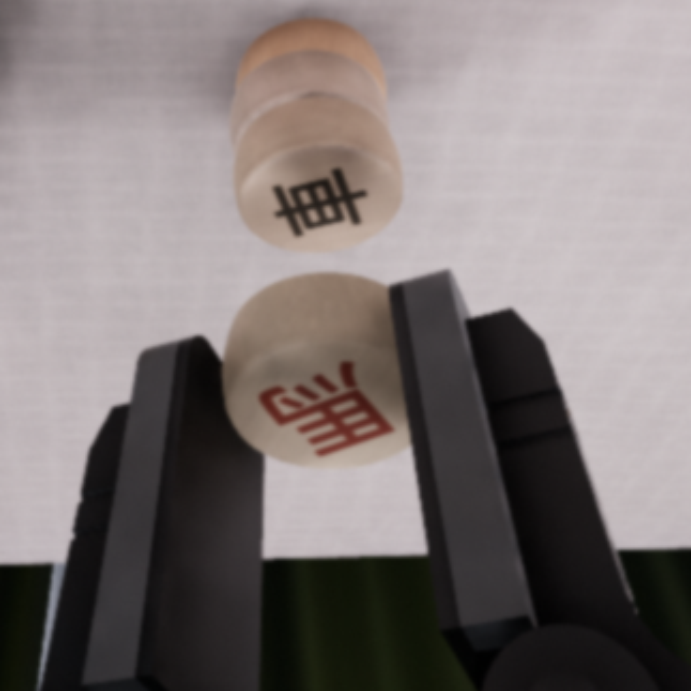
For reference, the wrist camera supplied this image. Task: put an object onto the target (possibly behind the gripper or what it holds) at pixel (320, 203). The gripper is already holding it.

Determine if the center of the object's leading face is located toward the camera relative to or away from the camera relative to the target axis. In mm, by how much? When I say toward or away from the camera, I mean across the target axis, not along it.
toward, 2.3 mm
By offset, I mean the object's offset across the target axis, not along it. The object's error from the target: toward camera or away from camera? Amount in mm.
Toward camera, 2.3 mm.
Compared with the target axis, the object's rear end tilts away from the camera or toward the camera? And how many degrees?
toward, 8 degrees
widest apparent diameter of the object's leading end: 198 px
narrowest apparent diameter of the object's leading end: 132 px
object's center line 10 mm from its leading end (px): (330, 407)
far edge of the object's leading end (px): (333, 400)
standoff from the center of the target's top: 23.7 mm
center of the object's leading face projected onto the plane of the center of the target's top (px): (308, 194)
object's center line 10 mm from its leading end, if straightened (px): (335, 413)
